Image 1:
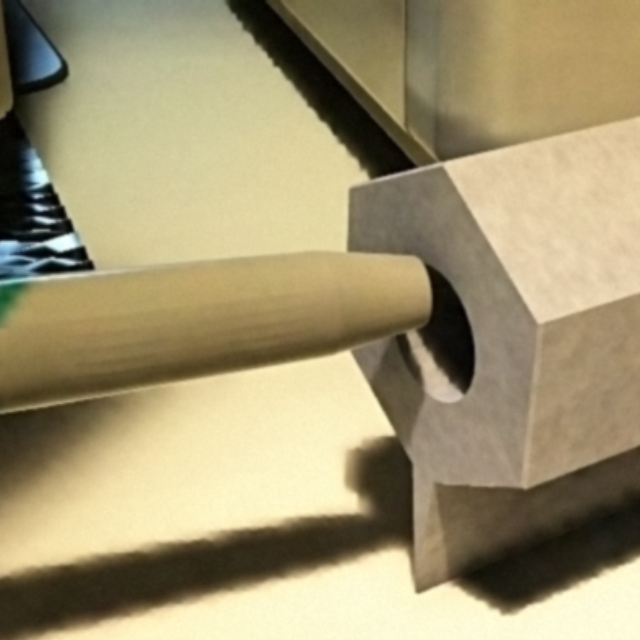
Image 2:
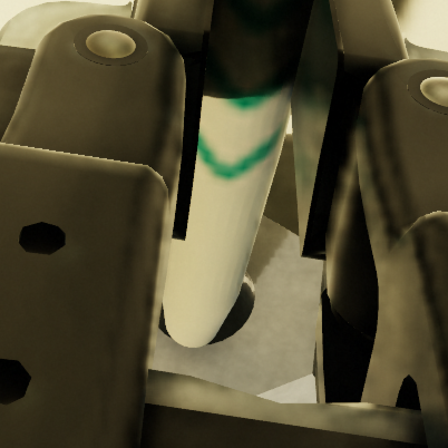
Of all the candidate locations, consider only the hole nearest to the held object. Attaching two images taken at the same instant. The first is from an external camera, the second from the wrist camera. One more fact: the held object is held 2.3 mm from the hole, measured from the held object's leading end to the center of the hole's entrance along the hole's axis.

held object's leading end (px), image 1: (420, 290)
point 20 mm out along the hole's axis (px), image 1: (288, 376)
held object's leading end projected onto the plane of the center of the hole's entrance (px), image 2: (193, 332)
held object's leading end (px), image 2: (191, 323)
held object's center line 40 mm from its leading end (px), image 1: (76, 335)
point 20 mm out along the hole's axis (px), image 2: (188, 217)

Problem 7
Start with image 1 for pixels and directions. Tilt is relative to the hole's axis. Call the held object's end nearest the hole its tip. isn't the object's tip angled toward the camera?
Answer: yes

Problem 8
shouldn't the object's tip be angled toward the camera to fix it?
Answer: no
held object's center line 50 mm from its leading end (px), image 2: (234, 110)
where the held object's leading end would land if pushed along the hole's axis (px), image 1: (436, 286)
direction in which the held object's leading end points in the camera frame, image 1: [0.90, -0.15, 0.41]
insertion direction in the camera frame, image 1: [0.78, -0.27, 0.56]
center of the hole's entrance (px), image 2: (201, 296)

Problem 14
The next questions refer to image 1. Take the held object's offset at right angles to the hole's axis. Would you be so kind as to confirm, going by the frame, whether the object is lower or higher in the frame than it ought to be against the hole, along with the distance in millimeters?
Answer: Higher, 5.3 mm

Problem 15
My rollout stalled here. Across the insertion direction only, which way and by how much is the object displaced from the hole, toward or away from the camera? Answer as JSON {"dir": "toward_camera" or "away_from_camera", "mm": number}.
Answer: {"dir": "toward_camera", "mm": 4.0}

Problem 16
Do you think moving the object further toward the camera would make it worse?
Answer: Yes
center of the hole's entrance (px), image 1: (432, 333)
